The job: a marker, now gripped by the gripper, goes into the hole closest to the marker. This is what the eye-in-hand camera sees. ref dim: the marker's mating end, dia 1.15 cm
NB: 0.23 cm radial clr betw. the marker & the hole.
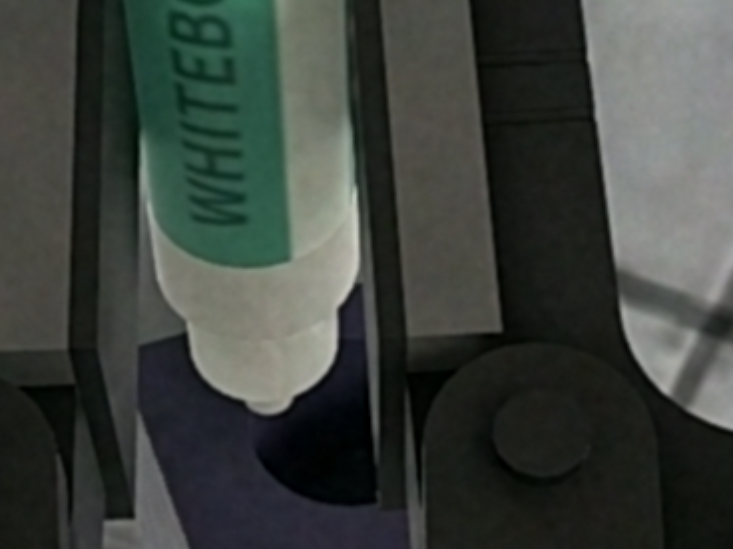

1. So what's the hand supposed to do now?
Shift the marker 6.3 mm to the right. Then push it straight in.
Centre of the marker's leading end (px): [269, 407]
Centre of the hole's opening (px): [348, 420]
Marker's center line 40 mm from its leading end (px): [240, 66]
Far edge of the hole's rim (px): [346, 338]
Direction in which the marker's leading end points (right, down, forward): [0.01, 0.57, 0.82]
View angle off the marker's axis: 34 deg
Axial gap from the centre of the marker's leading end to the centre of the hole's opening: 2.0 mm
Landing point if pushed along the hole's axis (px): [270, 421]
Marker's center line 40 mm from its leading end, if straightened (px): [254, 71]
